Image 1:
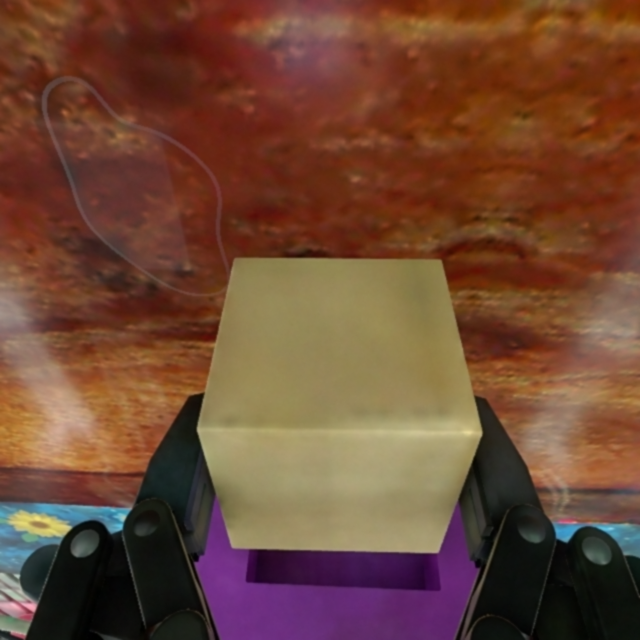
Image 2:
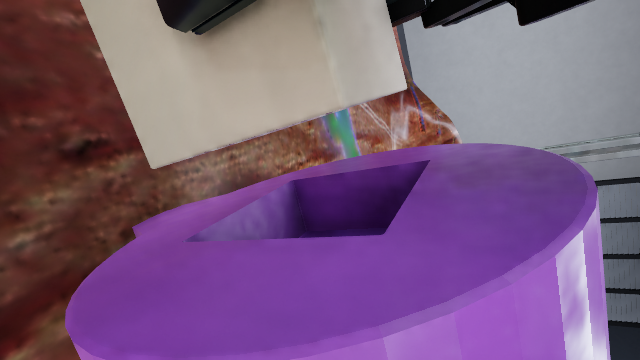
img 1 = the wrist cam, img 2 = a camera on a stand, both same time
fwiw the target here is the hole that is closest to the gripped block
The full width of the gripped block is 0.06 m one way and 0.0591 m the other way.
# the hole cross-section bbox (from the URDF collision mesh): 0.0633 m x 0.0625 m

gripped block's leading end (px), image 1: (334, 460)
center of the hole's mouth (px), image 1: (343, 493)
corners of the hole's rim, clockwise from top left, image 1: (265, 416), (422, 422), (441, 591), (244, 582)
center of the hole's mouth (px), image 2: (319, 196)
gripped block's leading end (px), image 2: (294, 125)
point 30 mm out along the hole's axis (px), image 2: (295, 106)
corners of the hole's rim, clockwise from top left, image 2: (181, 242), (292, 180), (430, 159), (383, 235)
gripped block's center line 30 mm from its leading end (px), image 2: (261, 24)
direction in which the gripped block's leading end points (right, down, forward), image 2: [0.30, 0.94, 0.18]
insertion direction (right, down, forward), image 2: [0.25, 0.95, 0.20]
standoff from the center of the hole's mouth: 24.7 mm
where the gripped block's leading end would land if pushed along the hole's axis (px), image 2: (314, 200)
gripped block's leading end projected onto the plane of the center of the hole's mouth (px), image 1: (332, 493)
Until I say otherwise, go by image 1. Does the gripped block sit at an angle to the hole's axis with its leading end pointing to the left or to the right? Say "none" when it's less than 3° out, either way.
none
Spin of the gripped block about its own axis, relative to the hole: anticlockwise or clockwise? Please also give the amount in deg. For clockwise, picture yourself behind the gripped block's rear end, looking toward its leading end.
anticlockwise, 1°
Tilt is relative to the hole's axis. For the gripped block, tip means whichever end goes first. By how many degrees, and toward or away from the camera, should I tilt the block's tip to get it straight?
3 degrees, away from the camera.
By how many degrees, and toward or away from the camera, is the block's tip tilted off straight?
3 degrees, toward the camera.
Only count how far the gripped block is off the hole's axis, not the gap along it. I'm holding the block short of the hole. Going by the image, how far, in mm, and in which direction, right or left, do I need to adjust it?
3.9 mm, right
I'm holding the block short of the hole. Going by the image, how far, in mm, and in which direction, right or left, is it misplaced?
3.9 mm, left
